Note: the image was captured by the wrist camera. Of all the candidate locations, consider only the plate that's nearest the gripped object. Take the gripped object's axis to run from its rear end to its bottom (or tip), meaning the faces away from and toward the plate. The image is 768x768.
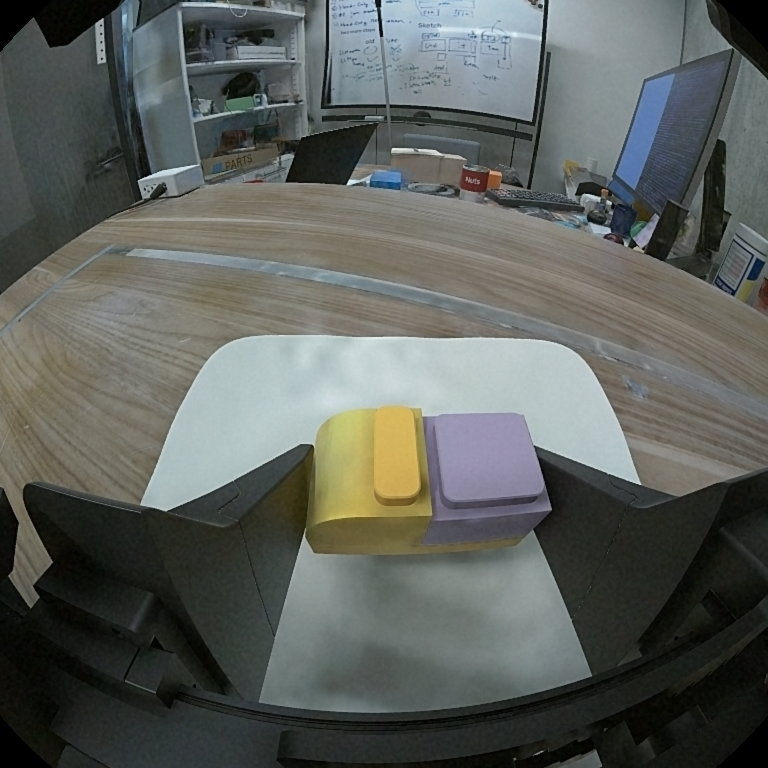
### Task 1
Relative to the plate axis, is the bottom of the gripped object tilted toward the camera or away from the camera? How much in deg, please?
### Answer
toward, 0.7°

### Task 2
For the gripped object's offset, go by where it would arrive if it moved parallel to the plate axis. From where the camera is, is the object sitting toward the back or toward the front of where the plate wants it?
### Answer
back

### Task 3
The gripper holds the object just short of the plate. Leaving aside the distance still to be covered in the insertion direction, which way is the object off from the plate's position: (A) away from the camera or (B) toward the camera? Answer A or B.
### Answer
A

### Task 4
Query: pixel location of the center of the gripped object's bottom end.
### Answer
[415, 508]

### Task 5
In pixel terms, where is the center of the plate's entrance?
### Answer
[403, 539]

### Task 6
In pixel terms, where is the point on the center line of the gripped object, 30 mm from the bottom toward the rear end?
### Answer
[426, 461]

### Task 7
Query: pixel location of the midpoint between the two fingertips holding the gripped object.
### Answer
[410, 461]

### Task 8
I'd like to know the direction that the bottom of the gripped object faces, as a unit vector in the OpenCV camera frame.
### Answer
[-0.02, 0.69, 0.72]

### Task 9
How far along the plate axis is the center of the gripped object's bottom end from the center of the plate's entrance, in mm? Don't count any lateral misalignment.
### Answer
10 mm

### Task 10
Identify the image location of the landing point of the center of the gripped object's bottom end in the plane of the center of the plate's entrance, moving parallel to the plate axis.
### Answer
[412, 519]
